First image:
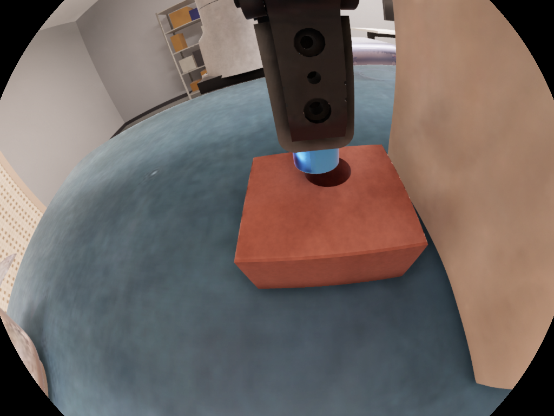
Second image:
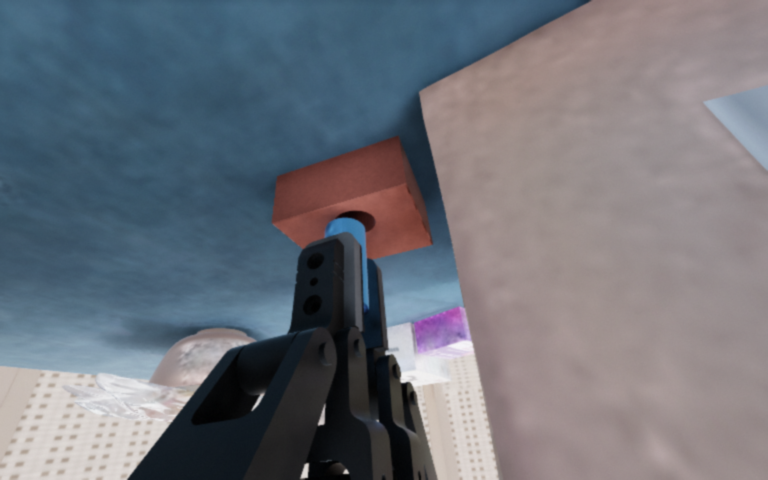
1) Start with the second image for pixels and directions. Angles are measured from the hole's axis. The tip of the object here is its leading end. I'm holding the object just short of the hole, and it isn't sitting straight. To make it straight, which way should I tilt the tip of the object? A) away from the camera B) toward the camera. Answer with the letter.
B
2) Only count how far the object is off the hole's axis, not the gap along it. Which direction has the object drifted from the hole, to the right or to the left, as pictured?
It has drifted to the left.
